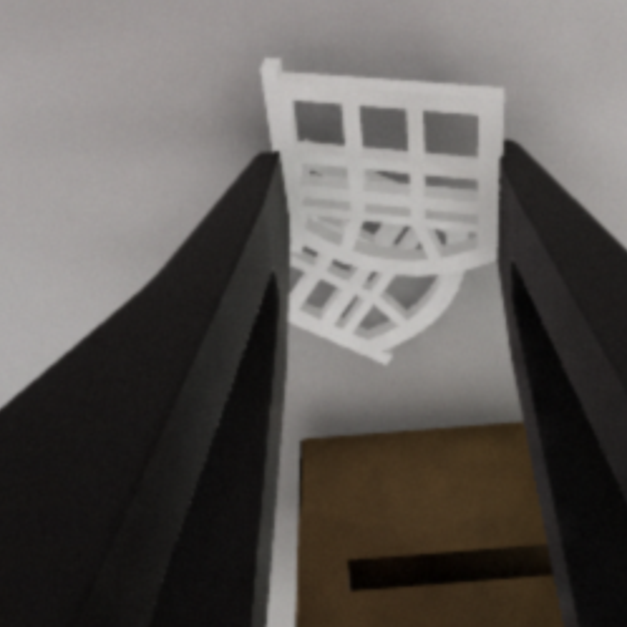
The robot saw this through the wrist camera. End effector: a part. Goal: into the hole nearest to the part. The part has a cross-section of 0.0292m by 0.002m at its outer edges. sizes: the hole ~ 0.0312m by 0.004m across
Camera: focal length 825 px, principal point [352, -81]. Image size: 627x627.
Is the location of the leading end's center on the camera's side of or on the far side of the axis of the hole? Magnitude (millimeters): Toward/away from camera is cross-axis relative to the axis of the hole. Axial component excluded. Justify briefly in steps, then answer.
Leading end at [392, 268], hole at [459, 566]
Gap along the axis ≈ 40.3 mm
Pushed straight in, it lands at [405, 474]
Its miss has a component of 92.0 px away from the camera
Scale that way ≈ 6.94 px/mm
Offset = 92.0 / 6.94 = 13.3 mm
So: far side, 13.3 mm
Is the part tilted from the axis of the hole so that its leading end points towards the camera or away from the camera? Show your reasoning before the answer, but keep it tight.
If it were straight, the part would be seen about 47° from end-on
It's seen about 39° from end-on
Its tail end leans 47 - 39 = 8° towards the camera, so its leading end points away from the camera
So: away
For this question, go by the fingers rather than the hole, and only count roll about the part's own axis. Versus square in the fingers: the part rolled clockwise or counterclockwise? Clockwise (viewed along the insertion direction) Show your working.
Across its leading end, its midline runs from [339, 262] to [446, 275]
Square in the fingers, that would run from [338, 271] to [446, 266]
So it's rolled about 11° clockwise
So: clockwise
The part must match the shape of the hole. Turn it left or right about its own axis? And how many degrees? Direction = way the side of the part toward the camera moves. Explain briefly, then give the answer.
Across its leading end, its midline runs from [339, 262] to [446, 275]
Matched to the hole, that would run from [338, 273] to [446, 264]
So it's rolled about 13° left
So: right, 13°
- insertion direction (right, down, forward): [0.07, 0.94, 0.34]
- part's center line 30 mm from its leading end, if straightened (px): [380, 80]
